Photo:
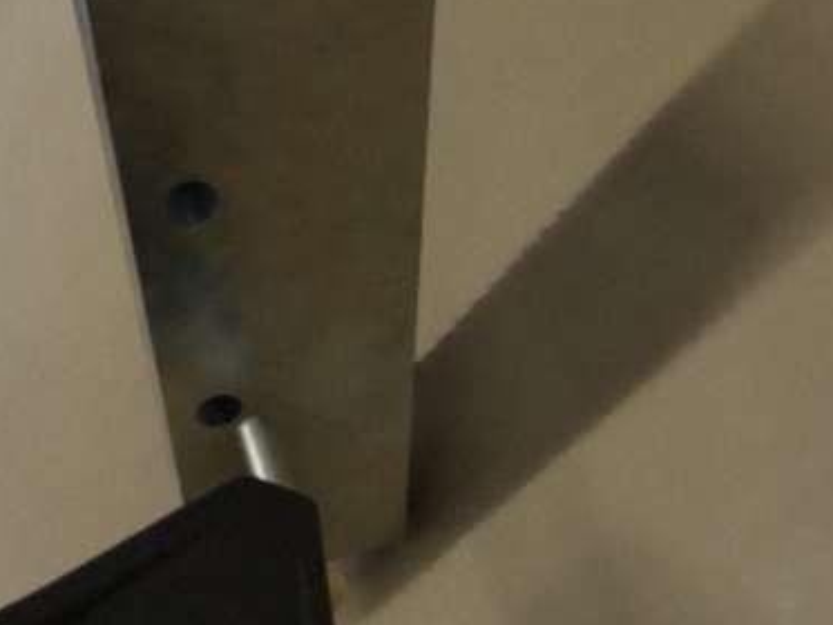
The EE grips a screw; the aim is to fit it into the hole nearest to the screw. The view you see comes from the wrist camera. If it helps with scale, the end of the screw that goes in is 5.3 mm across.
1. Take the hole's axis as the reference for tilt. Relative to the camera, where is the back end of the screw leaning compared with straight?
Away from the camera
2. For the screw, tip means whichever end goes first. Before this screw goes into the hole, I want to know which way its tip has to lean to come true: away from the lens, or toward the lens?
Away from the lens
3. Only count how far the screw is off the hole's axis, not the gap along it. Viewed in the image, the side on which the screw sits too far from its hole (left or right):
Right
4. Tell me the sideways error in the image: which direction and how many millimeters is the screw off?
Right, 4.0 mm
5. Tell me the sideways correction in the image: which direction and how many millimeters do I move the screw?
Left, 4.0 mm
